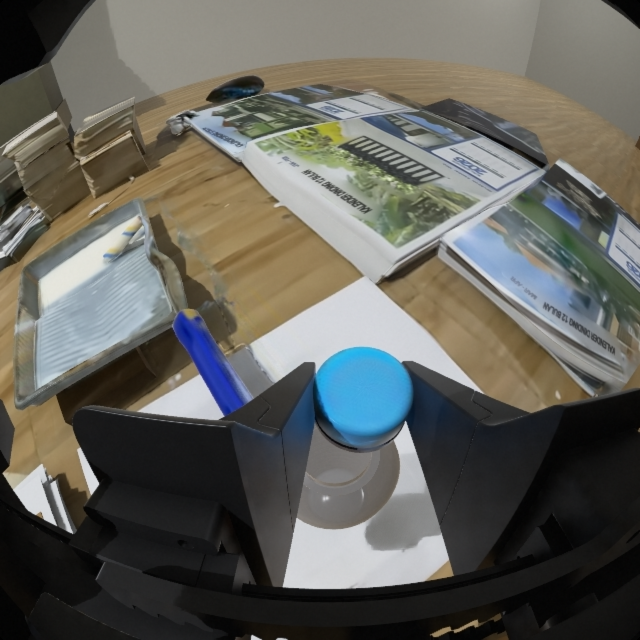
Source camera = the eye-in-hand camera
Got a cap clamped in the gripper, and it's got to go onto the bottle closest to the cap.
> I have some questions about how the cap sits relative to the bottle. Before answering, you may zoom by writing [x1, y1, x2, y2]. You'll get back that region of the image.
[250, 330, 450, 530]
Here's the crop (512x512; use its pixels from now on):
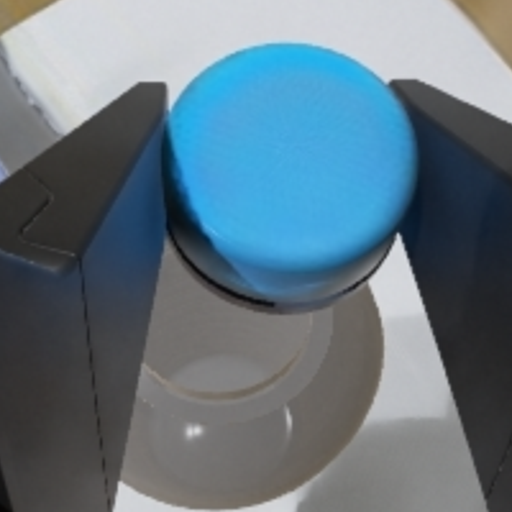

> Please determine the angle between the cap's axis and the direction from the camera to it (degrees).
26

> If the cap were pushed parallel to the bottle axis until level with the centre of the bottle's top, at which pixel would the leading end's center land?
(276, 212)

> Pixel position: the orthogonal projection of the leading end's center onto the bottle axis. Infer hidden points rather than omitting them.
(217, 291)

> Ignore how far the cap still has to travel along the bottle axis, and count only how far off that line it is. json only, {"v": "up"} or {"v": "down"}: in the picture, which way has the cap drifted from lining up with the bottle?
{"v": "up"}

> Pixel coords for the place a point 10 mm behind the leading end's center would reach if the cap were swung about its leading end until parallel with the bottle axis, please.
(288, 177)

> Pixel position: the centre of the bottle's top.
(216, 298)

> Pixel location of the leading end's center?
(280, 201)

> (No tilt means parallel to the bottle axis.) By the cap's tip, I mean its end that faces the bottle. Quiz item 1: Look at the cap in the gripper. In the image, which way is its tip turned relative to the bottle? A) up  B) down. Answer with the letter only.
B

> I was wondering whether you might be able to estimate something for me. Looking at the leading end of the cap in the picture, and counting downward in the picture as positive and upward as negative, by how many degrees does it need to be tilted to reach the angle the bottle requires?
-7°

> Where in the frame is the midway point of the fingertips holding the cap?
(262, 118)

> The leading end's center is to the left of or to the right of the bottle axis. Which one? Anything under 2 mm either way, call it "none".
Right

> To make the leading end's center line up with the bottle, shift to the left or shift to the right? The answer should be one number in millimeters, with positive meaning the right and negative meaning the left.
-8.5

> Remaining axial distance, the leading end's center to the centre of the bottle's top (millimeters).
Can't tell exactly from nearly end-on: about 0 to 9 mm. A side view would help.
